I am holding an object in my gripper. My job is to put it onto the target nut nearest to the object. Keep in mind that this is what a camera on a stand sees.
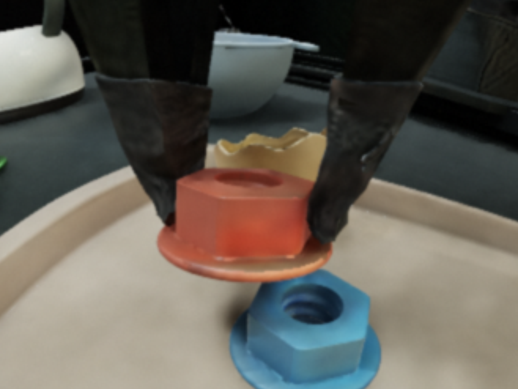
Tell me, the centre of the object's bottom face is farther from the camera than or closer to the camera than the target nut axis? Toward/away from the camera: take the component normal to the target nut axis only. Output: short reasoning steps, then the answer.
Lower end at (244, 244), target nut at (312, 302)
Gap along the axis ≈ 10.3 mm
Pushed straight on, it lands at (243, 286)
Its miss has a component of 9.7 px farther from the camera
Scale that way ≈ 3.01 px/mm
Offset = 9.7 / 3.01 = 3.2 mm
Final answer: farther
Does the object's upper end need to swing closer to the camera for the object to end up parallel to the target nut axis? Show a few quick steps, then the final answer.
If it were straight, the object would be seen about 58° from end-on
It's seen about 68° from end-on
Its upper end leans 68 - 58 = 10° farther from the camera, so its lower end points closer to the camera
Final answer: yes
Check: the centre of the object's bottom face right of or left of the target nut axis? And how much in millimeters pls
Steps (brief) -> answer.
Lower end at (244, 244), target nut at (312, 302)
Gap along the axis ≈ 10.3 mm
Pushed straight on, it lands at (243, 286)
Its miss has a component of 70.2 px left
Scale that way ≈ 4.81 px/mm
Offset = 70.2 / 4.81 = 14.6 mm
Final answer: 14.6 mm left
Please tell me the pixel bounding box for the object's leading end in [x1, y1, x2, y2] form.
[157, 217, 331, 285]
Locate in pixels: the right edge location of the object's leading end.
(331, 252)
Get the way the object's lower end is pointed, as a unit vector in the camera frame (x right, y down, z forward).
[-0.13, 0.90, 0.41]
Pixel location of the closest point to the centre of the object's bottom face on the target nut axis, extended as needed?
(318, 260)
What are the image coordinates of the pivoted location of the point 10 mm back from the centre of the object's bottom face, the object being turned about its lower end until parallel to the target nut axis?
(246, 198)
